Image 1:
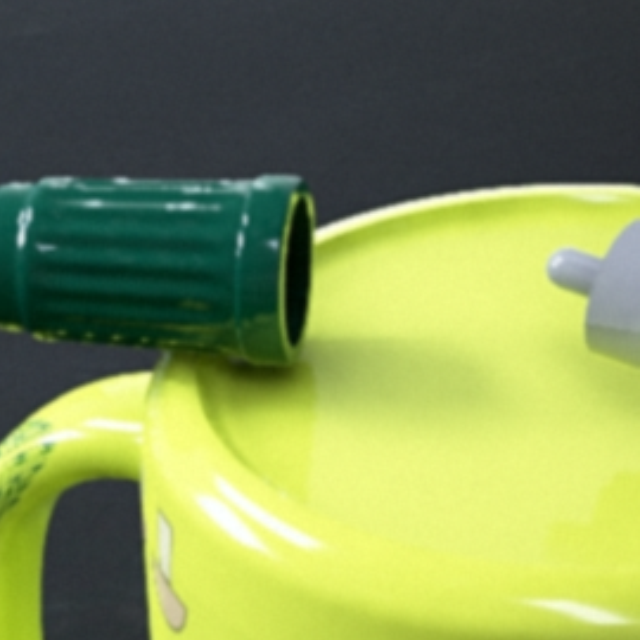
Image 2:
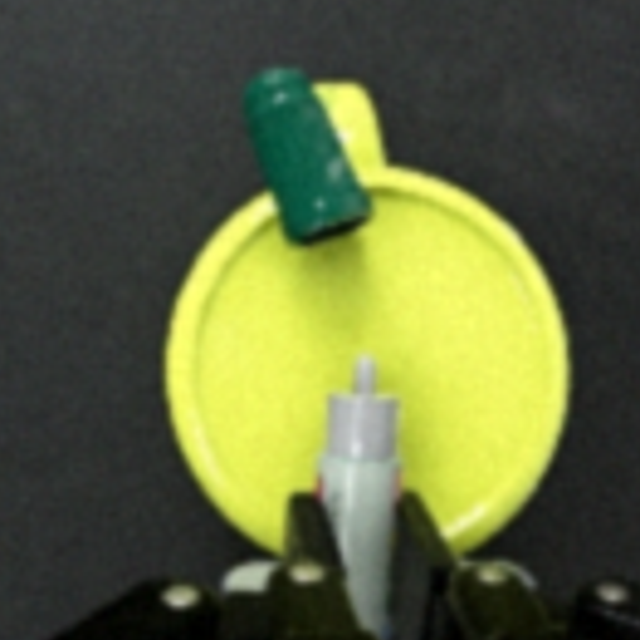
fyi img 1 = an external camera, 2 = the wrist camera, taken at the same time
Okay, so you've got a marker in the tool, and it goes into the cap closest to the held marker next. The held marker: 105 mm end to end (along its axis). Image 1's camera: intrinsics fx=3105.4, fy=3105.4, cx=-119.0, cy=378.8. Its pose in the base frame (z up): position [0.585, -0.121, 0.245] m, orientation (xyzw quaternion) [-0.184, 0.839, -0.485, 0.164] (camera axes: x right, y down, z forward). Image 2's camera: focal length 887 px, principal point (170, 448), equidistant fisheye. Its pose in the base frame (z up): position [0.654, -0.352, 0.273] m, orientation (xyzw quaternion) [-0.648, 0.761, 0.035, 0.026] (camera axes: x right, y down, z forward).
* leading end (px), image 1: (548, 262)
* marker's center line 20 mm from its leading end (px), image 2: (360, 462)
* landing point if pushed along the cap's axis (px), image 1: (290, 249)
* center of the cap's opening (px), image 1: (297, 271)
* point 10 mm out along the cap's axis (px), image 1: (399, 277)
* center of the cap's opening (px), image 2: (332, 232)
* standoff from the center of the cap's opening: 24.6 mm
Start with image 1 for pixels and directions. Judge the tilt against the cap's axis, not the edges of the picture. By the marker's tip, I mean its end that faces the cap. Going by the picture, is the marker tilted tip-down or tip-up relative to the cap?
tip-up
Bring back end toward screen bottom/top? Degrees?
Toward screen top, 15°
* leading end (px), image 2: (365, 355)
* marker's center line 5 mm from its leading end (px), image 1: (596, 278)
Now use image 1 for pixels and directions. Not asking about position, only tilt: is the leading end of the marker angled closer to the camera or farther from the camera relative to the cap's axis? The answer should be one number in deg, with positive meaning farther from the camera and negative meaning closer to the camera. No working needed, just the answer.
17
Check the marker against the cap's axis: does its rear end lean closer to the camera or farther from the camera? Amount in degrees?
17° closer
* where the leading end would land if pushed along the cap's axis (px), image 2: (319, 232)
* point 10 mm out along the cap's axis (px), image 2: (350, 280)
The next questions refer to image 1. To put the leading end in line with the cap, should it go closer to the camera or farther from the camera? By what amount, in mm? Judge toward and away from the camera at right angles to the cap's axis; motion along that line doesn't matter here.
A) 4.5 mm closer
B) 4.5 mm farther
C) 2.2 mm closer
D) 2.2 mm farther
B
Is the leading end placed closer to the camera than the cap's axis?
yes
